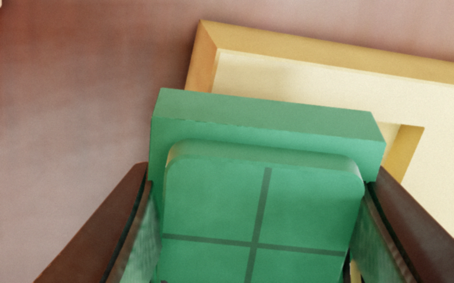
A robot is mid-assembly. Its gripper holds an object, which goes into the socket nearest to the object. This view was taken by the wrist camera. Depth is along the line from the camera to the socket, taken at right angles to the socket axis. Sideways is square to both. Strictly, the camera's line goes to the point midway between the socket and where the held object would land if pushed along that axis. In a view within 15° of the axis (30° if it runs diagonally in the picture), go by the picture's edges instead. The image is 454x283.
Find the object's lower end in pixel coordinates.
(251, 187)

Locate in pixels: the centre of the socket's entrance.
(327, 189)

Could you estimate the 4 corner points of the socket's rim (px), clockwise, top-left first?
(274, 108), (425, 127), (369, 254), (233, 249)

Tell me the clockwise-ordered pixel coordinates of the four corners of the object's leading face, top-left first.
(160, 86), (372, 111), (327, 269), (149, 251)

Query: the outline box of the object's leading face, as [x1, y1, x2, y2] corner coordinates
[149, 86, 372, 269]

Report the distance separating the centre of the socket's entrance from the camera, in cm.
12.7 cm

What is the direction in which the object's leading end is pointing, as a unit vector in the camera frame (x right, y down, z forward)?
[0.02, -0.49, 0.87]

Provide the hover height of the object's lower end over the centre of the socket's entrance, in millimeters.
26 mm

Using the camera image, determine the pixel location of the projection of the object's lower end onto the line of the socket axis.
(378, 264)

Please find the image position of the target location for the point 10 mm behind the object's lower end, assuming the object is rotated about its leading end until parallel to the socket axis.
(270, 225)

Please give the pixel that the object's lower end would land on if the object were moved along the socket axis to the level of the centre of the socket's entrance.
(218, 116)

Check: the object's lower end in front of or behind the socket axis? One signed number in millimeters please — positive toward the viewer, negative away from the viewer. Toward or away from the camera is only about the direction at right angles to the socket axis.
31

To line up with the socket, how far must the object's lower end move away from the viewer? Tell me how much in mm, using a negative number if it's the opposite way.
31

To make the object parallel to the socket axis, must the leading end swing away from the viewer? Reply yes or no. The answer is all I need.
no

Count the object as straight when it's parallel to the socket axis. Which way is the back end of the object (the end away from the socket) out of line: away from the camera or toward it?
Toward it

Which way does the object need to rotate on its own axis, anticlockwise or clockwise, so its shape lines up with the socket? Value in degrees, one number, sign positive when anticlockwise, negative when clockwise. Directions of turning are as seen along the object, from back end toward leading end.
-7

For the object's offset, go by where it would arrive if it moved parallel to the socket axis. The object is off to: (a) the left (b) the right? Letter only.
a

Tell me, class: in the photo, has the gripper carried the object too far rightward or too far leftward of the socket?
It has carried it too far leftward.

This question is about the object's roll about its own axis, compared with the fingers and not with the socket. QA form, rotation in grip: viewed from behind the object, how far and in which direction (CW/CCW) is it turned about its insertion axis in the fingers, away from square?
8° CW

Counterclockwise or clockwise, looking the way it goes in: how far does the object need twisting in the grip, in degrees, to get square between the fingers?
counterclockwise, 8 degrees
